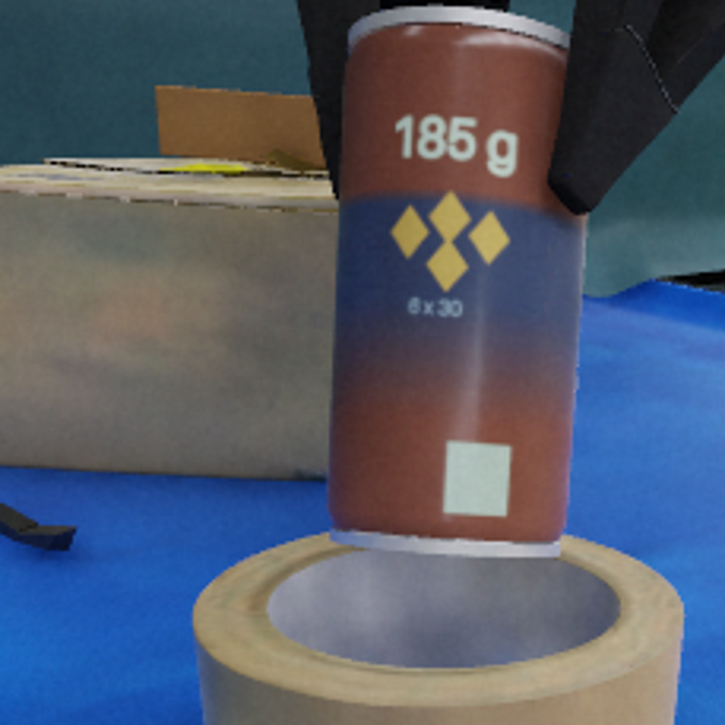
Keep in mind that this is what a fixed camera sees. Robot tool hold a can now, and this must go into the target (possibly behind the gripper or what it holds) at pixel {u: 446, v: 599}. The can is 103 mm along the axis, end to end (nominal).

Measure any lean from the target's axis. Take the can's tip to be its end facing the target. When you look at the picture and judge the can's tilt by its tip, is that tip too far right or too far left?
The tip is too far left.

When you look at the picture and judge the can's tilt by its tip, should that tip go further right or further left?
The tip should go further right.

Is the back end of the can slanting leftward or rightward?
It slants rightward.

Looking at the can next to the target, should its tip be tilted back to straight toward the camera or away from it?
Its tip should be tilted back away from the camera.

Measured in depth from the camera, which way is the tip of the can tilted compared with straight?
Toward the camera

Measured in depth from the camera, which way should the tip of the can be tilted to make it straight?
Away from the camera
